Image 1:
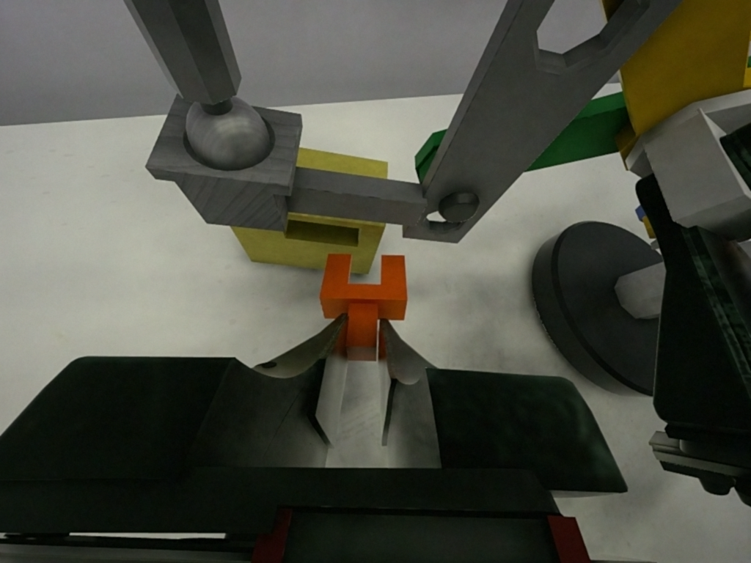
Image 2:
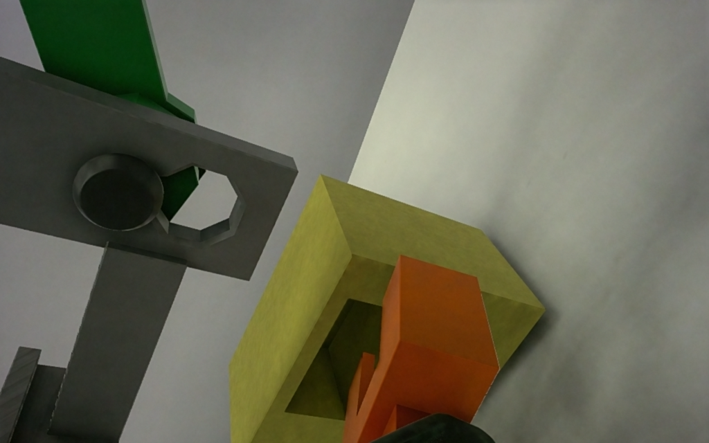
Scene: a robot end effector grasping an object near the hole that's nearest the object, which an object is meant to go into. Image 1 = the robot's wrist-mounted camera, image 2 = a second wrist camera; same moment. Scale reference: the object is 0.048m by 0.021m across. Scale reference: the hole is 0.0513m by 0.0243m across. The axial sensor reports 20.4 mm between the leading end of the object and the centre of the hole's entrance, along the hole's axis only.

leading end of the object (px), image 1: (366, 265)
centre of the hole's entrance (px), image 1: (321, 233)
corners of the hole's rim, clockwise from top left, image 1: (279, 218), (361, 228), (357, 247), (284, 238)
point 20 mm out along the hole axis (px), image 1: (317, 260)
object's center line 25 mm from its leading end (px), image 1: (364, 295)
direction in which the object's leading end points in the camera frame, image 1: [0.03, -0.76, 0.65]
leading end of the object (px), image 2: (409, 336)
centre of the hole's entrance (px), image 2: (347, 364)
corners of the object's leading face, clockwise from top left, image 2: (400, 253), (477, 276), (416, 408), (348, 389)
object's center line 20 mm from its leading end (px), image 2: (410, 388)
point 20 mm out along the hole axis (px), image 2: (361, 413)
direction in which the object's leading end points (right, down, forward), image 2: [0.08, -0.42, 0.90]
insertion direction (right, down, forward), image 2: [-0.22, -0.51, 0.83]
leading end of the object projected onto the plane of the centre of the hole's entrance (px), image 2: (388, 291)
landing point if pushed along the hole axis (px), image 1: (368, 238)

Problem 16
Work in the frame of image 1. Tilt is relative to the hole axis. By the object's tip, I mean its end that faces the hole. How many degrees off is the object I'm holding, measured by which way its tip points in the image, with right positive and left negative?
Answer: 2°

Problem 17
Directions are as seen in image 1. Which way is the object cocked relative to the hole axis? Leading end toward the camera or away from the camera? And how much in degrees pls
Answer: away, 18°

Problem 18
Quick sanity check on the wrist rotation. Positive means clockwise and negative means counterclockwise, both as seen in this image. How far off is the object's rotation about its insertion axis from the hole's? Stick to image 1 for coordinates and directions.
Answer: -10°
